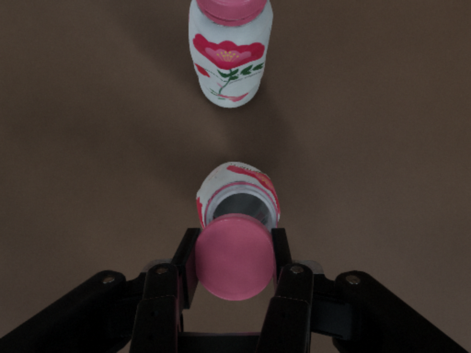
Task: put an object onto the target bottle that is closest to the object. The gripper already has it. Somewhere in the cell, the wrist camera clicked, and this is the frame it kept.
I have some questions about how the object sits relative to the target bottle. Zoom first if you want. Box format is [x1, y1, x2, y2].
[110, 153, 310, 353]
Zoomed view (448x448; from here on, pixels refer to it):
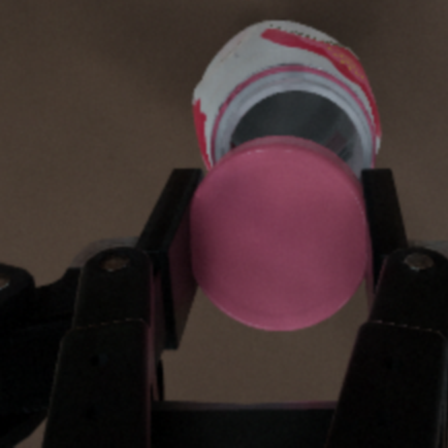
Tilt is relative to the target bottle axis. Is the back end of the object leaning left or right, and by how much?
Left, 4.9°
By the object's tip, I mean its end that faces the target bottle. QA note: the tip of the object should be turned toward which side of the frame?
Left
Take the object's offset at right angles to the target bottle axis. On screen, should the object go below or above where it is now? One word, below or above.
above
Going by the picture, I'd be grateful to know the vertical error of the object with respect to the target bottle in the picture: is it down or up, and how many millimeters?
Down, 14.7 mm
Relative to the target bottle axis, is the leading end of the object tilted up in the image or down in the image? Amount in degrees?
1.5° down
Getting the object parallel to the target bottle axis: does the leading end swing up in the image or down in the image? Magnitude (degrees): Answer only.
1.5° up
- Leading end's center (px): (280, 224)
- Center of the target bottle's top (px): (295, 157)
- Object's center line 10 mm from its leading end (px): (278, 236)
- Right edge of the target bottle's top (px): (372, 157)
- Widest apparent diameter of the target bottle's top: 153 px
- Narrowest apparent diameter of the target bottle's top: 149 px
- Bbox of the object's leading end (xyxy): [192, 135, 370, 313]
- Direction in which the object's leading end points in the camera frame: [0.06, -0.01, 1.00]
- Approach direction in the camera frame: [-0.02, -0.03, 1.00]
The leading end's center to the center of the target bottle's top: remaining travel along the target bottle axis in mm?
Unclear when looking along the axis: probably 0 to 16 mm. A look from the side would help.
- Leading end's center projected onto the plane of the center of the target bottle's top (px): (280, 221)
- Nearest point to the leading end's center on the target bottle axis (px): (296, 159)
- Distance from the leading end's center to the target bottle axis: 15.1 mm
